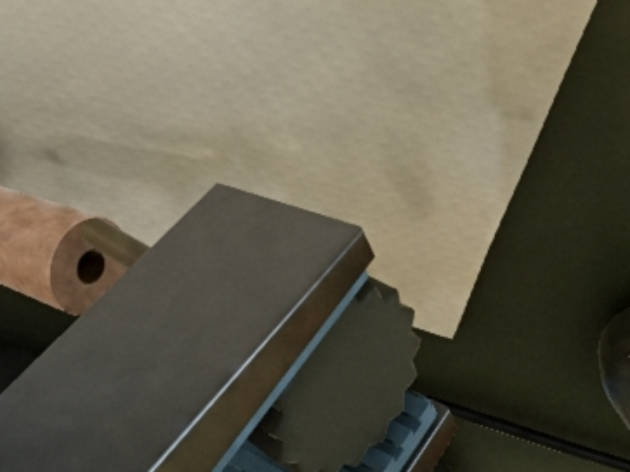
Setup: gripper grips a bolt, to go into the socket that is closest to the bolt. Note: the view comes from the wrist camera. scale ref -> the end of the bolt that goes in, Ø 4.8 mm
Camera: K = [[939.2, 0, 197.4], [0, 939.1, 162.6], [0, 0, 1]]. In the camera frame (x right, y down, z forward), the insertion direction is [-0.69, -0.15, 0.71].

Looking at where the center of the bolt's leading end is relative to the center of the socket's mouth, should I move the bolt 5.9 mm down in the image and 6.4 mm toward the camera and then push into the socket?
Not yet. That move goes the wrong way. Tilt the bolt's tail end 8 degrees up in the image and 4 degrees away from the camera, pivoting on its leading end. Move the bolt 5.9 mm down in the image and 6.4 mm away from the camera. Then push it straight in.

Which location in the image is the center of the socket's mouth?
(91, 266)

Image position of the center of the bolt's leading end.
(92, 230)

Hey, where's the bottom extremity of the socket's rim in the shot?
(85, 282)

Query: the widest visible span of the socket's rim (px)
34 px

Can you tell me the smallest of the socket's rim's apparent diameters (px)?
26 px

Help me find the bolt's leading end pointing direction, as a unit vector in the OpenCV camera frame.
[-0.60, -0.25, 0.76]

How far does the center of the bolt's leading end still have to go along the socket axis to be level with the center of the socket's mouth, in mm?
4.8 mm

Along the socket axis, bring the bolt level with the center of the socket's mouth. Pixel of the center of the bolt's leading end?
(75, 224)

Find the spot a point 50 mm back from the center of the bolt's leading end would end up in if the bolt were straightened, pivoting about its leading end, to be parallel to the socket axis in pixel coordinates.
(330, 306)
